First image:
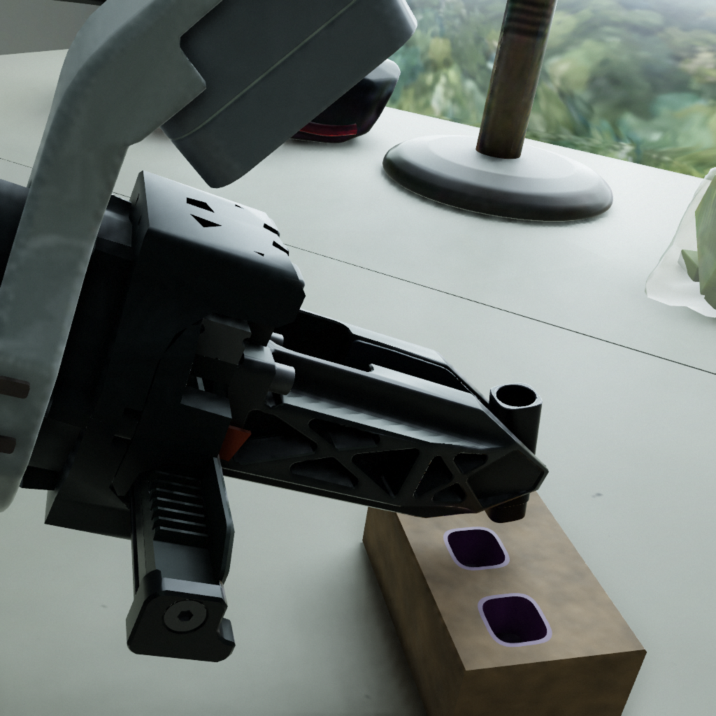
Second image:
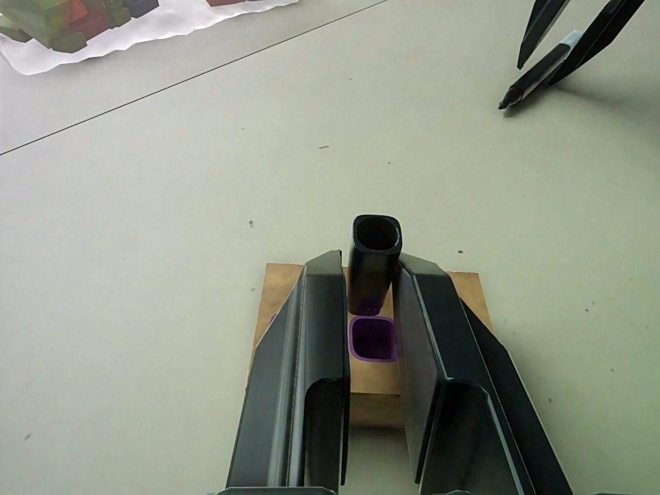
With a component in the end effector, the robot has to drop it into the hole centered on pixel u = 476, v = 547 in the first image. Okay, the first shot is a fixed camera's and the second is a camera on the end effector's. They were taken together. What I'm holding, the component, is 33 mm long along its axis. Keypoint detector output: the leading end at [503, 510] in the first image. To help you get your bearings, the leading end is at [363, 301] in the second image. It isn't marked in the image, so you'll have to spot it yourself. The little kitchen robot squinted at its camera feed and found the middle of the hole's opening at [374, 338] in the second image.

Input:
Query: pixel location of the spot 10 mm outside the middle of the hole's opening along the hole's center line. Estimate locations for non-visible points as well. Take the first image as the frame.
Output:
[484, 515]
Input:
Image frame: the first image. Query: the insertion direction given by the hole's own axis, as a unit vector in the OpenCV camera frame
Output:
[-0.13, 0.88, 0.46]
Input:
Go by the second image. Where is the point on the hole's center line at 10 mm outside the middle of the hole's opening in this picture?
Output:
[379, 319]
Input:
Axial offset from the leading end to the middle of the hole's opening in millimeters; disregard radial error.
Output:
7.7 mm
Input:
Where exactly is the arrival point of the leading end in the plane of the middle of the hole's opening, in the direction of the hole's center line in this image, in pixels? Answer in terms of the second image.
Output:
[360, 315]
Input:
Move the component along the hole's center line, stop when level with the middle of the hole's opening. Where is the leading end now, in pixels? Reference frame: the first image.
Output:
[496, 535]
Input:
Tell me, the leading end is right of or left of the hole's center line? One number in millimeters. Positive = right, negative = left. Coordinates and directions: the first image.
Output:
+4.0
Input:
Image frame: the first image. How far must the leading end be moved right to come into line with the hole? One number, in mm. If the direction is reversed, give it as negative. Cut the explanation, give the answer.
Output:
-4.0
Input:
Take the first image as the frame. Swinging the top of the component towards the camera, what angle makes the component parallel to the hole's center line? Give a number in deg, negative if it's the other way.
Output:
-3
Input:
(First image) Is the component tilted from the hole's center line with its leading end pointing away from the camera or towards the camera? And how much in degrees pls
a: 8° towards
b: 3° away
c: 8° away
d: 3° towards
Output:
b
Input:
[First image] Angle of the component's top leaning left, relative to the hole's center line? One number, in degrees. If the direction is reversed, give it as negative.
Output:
+6
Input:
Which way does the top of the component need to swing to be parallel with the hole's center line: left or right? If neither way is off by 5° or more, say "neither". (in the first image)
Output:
Right
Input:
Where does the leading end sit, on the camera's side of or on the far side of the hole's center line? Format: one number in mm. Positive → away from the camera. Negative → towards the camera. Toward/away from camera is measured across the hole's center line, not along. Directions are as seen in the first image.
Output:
+7.1
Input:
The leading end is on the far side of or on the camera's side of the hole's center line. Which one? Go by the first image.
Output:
Far side
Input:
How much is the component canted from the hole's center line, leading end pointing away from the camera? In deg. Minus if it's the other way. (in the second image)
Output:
+7
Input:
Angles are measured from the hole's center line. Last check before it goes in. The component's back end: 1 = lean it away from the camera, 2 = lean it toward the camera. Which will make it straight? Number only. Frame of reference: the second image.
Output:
1
